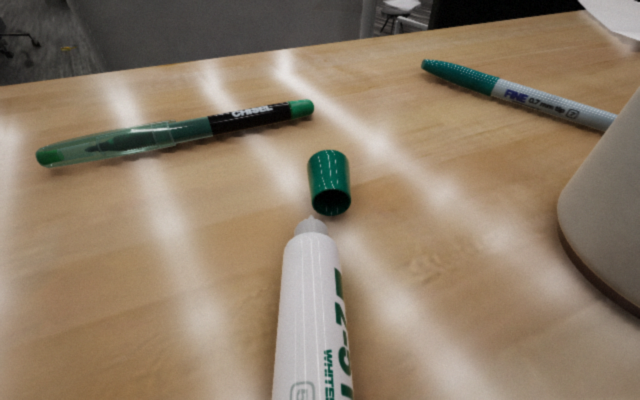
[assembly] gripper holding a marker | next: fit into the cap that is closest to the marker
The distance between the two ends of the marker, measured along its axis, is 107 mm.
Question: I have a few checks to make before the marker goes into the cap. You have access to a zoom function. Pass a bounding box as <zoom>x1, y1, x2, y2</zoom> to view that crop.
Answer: <zoom>180, 180, 390, 390</zoom>
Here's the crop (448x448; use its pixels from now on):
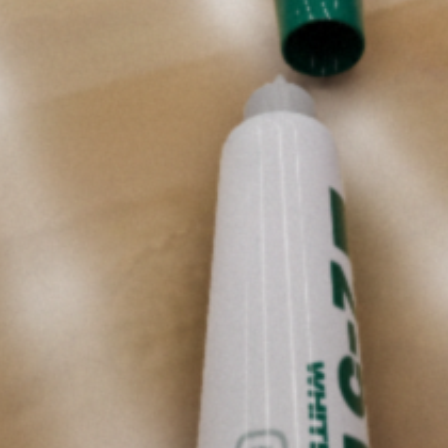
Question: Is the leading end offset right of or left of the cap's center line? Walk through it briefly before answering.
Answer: Leading end at [280, 77], cap at [323, 49]
Gap along the axis ≈ 6.7 mm
Pushed straight in, it lands at [279, 49]
Its miss has a component of 44.0 px left
Scale that way ≈ 5.69 px/mm
Offset = 44.0 / 5.69 = 7.7 mm
=> Left
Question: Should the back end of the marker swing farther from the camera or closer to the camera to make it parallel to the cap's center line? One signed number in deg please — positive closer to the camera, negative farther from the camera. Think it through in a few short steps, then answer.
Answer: Leading end at [280, 77]
50 mm back along its center line: [283, 394]
If it were straight, that would be at [289, 406]
The difference has a component of 10.5 px closer to the camera
At about 2.9 px/mm, that's 10.5 / 2.9 = 3.6 mm
Its back end leans asin(3.6 / 50) = 4° that way, so its leading end points farther from the camera
=> -4
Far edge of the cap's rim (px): [324, 75]
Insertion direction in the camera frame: [-0.04, -0.70, 0.71]
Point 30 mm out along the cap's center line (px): [338, 198]
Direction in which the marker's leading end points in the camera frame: [-0.03, -0.65, 0.76]
